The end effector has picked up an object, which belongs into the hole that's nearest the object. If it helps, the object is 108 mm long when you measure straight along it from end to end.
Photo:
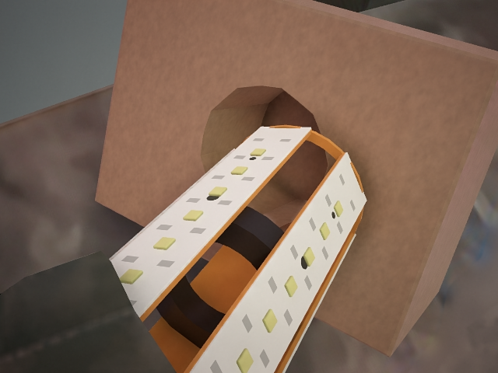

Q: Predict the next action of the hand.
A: Tilt the object's rear end 15° toward the top of the picture, pivoting on its leading end. Shift the object 12 mm toward the top of the picture and 11 mm to the far side. Then slide it straight in.
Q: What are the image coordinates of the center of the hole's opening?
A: (260, 157)
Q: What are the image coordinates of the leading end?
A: (293, 192)
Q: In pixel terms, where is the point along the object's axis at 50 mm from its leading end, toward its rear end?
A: (209, 299)
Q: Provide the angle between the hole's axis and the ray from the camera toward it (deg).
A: 31°
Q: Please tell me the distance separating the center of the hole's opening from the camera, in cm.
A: 17.5 cm
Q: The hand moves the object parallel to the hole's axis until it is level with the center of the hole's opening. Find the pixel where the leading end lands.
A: (305, 187)
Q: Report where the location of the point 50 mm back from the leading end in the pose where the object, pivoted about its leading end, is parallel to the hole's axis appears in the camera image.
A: (181, 240)
